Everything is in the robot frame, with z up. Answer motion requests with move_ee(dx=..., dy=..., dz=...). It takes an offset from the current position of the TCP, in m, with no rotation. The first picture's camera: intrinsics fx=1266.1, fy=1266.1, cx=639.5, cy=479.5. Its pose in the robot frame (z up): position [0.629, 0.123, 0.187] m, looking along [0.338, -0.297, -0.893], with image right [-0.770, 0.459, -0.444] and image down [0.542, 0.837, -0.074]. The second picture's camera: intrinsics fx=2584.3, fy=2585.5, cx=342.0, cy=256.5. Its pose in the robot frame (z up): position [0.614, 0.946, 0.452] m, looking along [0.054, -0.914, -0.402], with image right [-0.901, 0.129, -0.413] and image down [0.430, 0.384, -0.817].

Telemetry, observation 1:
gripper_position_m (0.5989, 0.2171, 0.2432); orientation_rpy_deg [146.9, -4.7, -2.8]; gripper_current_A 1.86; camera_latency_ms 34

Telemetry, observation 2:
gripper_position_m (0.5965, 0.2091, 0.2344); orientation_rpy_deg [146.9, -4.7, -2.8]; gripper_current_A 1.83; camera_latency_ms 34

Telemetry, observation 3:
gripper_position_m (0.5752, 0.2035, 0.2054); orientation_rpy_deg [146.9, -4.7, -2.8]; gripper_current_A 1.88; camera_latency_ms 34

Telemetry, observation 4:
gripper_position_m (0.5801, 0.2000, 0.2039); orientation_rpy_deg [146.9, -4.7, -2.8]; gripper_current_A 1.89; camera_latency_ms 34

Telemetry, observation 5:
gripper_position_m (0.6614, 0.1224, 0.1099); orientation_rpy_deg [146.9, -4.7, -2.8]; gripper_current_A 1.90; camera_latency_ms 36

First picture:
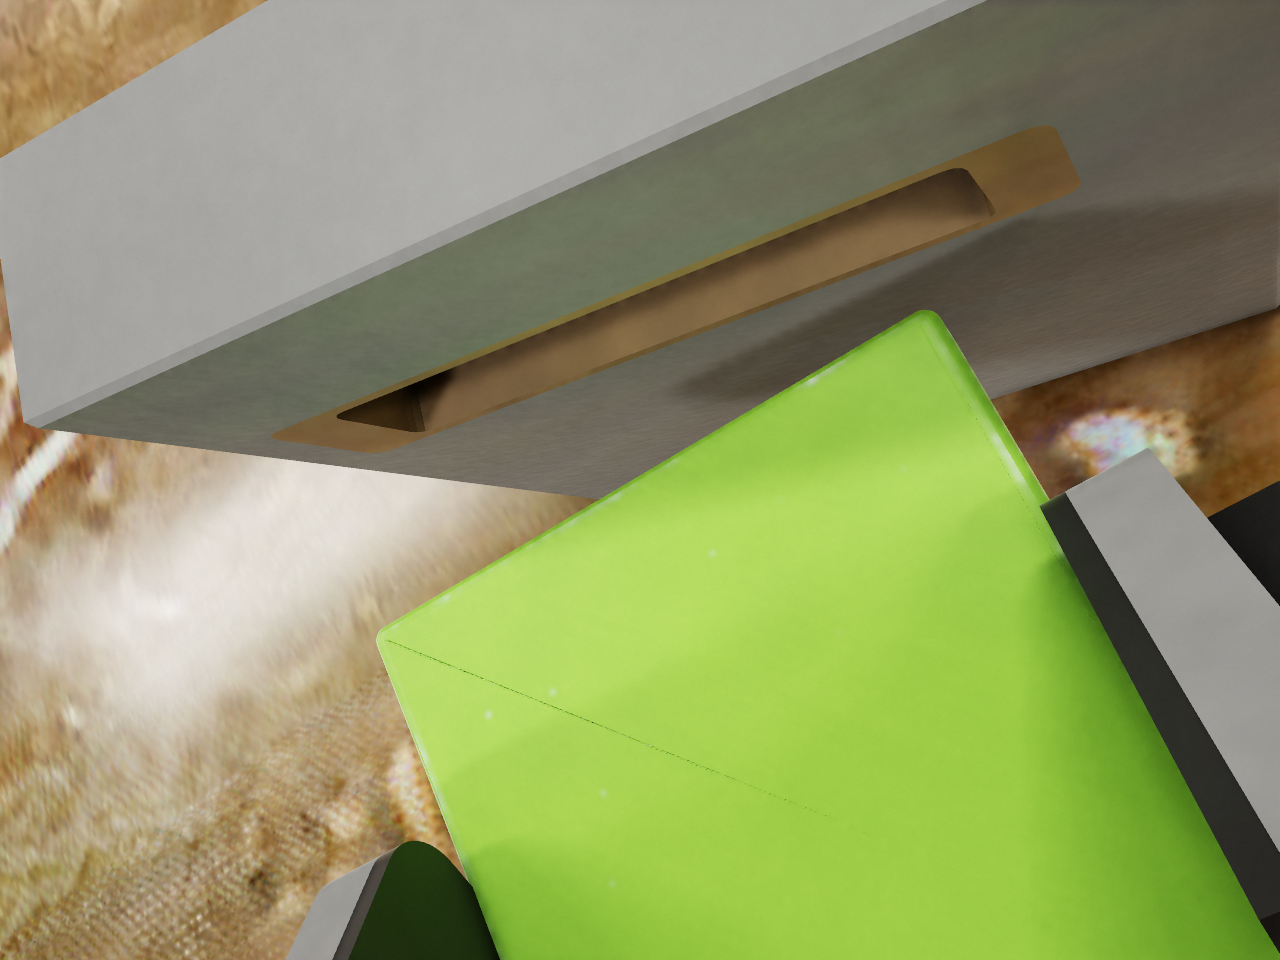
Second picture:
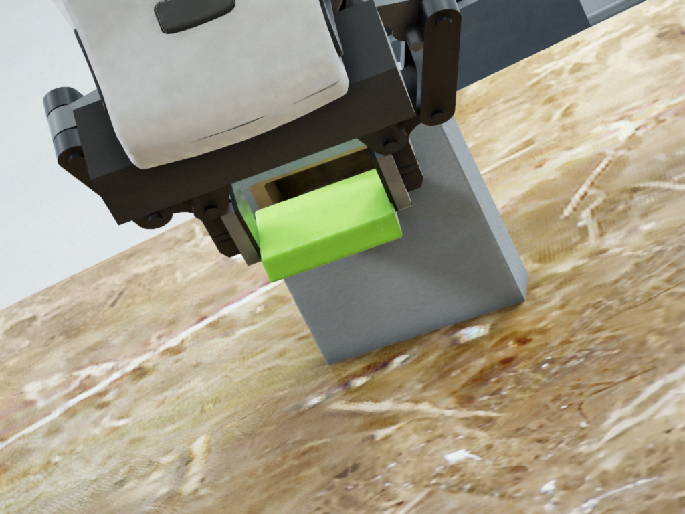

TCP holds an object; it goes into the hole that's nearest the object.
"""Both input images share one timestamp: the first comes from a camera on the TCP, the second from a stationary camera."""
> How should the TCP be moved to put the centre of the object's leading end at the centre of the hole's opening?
move_ee(dx=-0.0067, dy=-0.0101, dz=0.0024)

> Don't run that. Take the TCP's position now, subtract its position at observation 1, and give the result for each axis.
(0.0625, -0.0947, -0.1333)
